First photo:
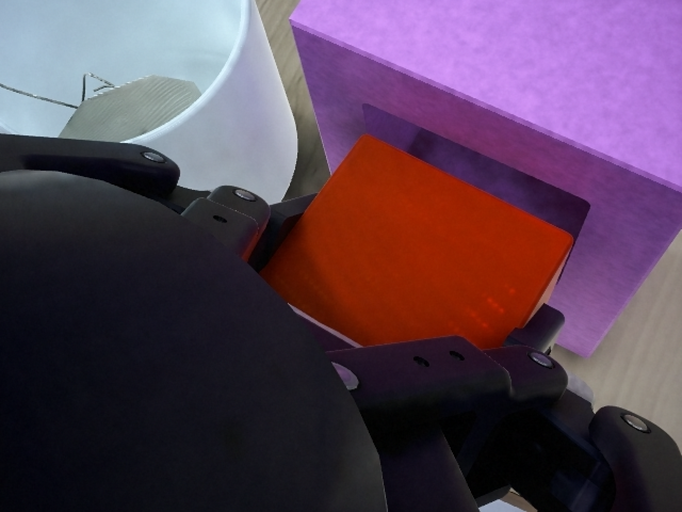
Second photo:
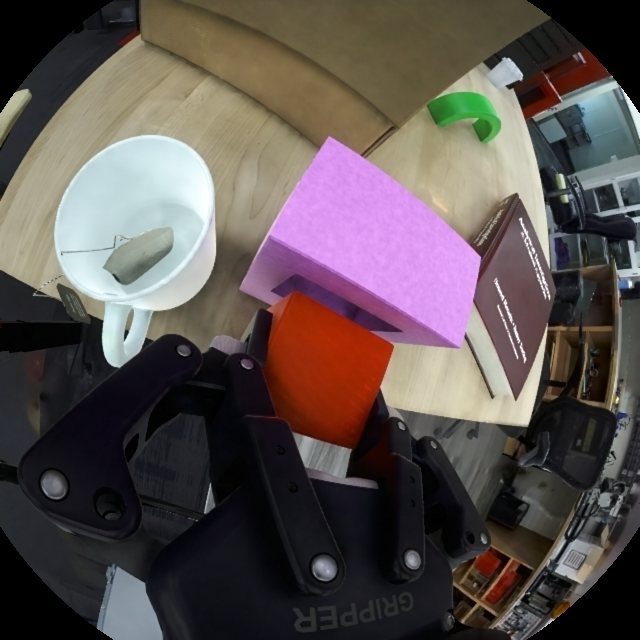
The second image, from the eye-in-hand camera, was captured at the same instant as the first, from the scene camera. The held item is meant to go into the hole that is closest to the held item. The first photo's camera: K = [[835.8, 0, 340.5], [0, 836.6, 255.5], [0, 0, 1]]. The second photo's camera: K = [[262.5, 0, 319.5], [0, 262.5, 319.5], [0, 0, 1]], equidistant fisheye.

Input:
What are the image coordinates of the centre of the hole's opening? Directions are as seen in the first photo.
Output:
[467, 201]
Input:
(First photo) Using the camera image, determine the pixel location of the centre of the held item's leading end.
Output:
[459, 232]
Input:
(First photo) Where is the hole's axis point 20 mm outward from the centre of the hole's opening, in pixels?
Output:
[429, 270]
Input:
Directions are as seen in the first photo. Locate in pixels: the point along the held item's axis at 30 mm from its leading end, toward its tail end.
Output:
[396, 332]
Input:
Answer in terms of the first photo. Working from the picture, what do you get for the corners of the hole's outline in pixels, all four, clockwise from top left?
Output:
[361, 100], [592, 203], [556, 286], [377, 200]
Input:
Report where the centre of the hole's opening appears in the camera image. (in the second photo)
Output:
[329, 308]
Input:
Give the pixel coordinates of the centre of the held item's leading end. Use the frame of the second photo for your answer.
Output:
[324, 324]
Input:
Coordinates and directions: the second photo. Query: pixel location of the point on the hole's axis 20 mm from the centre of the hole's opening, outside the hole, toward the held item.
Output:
[313, 346]
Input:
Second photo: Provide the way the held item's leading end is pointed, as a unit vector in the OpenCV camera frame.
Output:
[0.37, -0.89, 0.27]
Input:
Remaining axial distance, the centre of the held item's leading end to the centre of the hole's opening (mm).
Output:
7.4 mm
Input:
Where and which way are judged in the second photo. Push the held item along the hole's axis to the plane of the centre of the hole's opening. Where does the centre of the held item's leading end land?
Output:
[330, 310]
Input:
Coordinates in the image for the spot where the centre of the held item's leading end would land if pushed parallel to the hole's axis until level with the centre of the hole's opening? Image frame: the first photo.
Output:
[473, 208]
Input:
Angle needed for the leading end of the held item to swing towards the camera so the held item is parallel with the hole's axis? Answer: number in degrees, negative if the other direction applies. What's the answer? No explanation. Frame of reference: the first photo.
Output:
6
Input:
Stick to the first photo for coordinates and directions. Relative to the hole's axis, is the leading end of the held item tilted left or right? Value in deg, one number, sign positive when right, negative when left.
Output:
3
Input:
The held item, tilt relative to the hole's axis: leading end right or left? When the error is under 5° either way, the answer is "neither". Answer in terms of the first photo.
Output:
neither
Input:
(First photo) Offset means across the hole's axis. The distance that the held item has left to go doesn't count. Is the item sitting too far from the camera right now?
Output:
Yes
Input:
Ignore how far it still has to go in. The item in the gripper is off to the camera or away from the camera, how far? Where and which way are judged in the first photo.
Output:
Away from the camera, 1.9 mm.
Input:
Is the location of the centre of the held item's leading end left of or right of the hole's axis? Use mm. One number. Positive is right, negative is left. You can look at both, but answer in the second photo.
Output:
0.7
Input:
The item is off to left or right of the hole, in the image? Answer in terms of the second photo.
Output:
Right
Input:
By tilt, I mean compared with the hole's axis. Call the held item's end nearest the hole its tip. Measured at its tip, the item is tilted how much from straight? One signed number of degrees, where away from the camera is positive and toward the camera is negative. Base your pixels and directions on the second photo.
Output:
+7°
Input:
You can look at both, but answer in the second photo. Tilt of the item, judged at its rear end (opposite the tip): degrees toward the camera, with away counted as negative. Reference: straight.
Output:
7°
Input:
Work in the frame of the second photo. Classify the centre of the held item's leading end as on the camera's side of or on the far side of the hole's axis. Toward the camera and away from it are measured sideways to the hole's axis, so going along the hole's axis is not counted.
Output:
Far side
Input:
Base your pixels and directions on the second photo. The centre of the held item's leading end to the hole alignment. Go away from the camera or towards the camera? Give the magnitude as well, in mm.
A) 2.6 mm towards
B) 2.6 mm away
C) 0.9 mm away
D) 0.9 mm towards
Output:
A
